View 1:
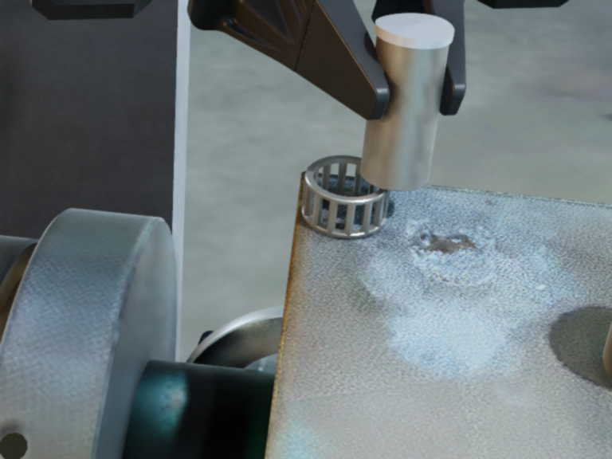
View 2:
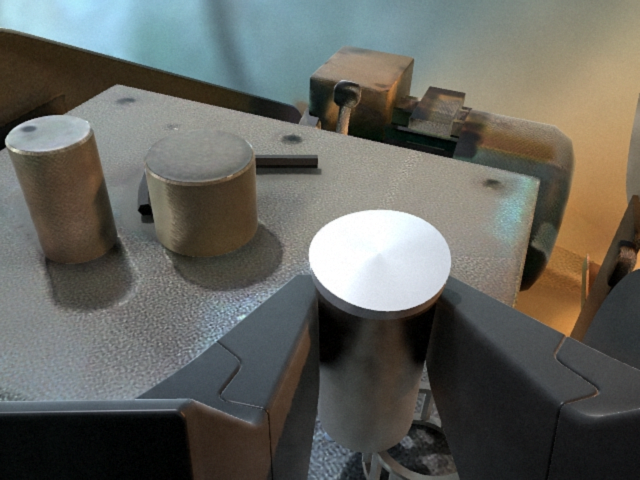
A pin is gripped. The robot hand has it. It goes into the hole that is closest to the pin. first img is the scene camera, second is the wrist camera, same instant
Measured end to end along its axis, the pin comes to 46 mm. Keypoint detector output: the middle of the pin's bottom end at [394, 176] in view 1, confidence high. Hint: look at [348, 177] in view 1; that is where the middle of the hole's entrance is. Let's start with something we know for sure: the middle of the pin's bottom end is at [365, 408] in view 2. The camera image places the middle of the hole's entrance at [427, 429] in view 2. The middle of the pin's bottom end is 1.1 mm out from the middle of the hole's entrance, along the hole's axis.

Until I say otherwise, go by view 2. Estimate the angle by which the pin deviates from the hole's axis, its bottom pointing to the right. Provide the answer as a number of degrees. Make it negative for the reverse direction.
1
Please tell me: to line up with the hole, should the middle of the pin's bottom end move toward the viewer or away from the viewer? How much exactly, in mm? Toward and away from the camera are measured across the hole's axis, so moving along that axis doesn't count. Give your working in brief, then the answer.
View 2: bottom at [365, 408], hole at [427, 429]
View 1: bottom at [394, 176], hole at [348, 177]
Let g be the gap along the axis, d the offset away from view 2's camera, and s the offset to the right in view 2
s ≈ -13.1 mm
In view 2 it looks 0.0 mm out along the axis: 0.58 g + 0.81 d + 0.07 s = 0.0
In view 1 it looks 1.7 mm out along the axis: 0.85 g - 0.53 d - 0.07 s = 1.7
Solving: g = 1.1 mm, d = 0.3 mm
Answer: Toward, 0.3 mm
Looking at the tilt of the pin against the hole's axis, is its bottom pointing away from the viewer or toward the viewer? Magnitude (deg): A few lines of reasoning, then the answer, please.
If it were straight, the pin would be seen about 36° from end-on
It's seen about 30° from end-on
Its rear end leans 36 - 30 = 6° toward the viewer, so its bottom points away from the viewer
Answer: Away, 6 deg
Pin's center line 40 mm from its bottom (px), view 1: [412, 45]
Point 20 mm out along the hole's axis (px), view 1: [355, 116]
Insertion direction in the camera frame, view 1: [-0.08, 0.82, 0.57]
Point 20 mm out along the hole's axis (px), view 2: [443, 365]
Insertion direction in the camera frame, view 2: [-0.04, 0.78, 0.62]
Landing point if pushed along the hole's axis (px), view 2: [364, 412]
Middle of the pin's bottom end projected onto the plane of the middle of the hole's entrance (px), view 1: [393, 180]
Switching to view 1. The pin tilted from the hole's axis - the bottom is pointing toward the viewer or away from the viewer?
Toward
